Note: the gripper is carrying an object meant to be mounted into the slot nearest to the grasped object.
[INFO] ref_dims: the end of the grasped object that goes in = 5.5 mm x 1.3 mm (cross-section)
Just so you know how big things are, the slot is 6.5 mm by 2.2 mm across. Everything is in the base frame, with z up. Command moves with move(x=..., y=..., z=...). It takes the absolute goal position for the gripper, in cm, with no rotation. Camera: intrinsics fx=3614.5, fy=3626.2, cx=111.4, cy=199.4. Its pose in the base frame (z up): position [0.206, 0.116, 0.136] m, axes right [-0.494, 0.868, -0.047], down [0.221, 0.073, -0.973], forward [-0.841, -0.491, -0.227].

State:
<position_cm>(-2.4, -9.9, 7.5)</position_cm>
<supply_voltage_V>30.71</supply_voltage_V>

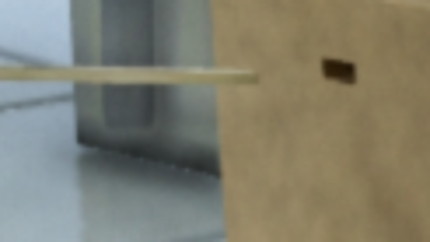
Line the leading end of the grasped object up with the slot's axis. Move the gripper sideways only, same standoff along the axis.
move(x=-1.9, y=-9.2, z=7.6)
